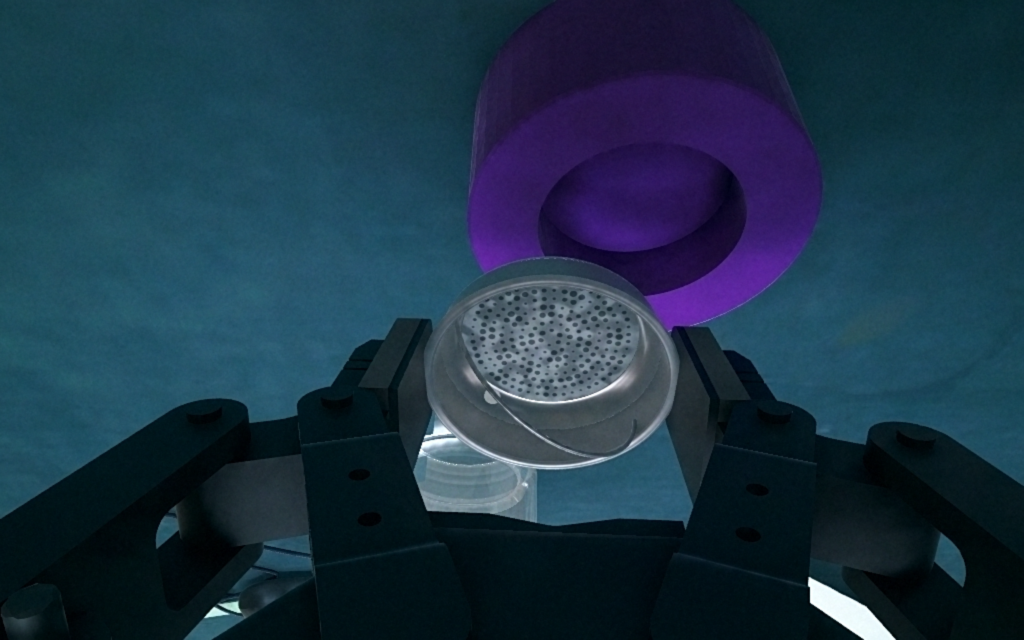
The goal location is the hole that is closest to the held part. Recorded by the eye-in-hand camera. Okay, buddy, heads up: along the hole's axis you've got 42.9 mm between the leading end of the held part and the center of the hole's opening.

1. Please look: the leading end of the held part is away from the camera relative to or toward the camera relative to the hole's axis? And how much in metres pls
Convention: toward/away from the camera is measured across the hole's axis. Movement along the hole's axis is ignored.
toward, 0.0110 m
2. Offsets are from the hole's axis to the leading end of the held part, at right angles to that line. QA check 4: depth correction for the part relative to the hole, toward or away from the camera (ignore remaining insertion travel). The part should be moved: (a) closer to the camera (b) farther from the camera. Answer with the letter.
b
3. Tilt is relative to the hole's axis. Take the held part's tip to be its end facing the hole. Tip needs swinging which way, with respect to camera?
Toward the camera.
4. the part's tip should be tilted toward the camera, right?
yes
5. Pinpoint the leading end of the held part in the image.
(550, 336)
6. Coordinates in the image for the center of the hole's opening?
(640, 227)
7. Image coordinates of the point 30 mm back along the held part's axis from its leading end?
(549, 438)
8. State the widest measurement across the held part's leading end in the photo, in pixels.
197 px
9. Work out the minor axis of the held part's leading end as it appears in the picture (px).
152 px
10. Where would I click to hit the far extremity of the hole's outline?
(642, 296)
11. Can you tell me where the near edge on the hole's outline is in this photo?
(638, 143)
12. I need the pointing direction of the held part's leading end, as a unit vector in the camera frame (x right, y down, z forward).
[0.04, -0.61, 0.79]
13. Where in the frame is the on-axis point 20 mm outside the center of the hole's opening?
(648, 283)
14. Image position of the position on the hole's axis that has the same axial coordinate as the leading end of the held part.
(659, 358)
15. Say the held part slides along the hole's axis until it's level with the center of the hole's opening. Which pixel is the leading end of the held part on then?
(546, 204)
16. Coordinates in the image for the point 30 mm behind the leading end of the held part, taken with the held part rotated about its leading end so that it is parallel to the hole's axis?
(553, 459)
